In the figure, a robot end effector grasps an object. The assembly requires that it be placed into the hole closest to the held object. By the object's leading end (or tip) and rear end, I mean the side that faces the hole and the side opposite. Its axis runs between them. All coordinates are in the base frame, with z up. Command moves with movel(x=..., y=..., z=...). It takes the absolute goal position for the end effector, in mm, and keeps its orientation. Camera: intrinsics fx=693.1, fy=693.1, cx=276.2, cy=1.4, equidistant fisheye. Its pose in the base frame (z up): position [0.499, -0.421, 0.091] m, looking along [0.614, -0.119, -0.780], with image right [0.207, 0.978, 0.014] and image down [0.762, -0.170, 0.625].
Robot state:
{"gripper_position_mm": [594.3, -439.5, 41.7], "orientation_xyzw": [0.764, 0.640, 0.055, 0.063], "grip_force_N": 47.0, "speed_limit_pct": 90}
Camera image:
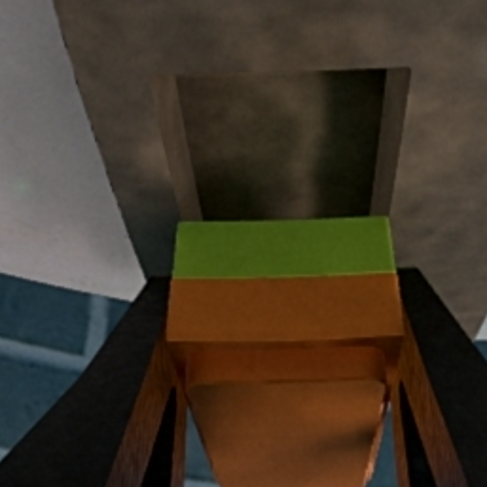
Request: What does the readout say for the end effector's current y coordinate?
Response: -439.5 mm

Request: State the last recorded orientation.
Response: [0.764, 0.640, 0.055, 0.063]

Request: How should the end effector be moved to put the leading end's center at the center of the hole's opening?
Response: movel(x=567.7, y=-434.5, z=36.0)
